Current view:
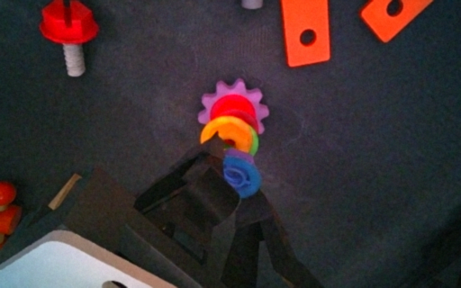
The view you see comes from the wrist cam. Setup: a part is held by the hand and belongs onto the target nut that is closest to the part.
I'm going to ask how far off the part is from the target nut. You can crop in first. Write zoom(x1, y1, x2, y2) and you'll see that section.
zoom(180, 120, 280, 220)
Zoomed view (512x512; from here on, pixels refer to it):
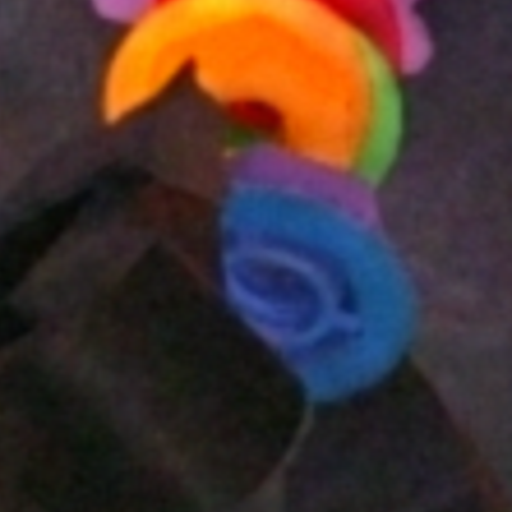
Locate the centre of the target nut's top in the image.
(244, 148)
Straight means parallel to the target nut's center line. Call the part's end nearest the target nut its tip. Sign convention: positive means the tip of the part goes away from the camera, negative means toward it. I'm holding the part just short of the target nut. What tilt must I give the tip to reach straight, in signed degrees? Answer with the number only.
9.9
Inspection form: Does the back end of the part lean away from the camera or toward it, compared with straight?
The back end leans 9.9° away from the camera.
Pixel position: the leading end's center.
(283, 228)
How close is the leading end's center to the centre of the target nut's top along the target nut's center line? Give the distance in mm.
9.4 mm
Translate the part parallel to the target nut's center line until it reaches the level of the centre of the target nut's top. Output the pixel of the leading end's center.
(277, 189)
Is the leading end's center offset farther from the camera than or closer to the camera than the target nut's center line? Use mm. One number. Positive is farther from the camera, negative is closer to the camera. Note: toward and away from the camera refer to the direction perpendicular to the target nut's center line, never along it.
6.4
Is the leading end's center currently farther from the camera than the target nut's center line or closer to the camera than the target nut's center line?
farther
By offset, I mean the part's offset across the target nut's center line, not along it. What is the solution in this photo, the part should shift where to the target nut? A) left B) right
A
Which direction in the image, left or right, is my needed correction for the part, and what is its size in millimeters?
Left, 3.3 mm
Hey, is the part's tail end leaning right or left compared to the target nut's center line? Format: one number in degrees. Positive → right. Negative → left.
-15.3
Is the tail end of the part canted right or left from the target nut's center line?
left
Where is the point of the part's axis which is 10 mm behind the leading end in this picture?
(268, 287)
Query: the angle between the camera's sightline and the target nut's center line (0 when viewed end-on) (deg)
28.7
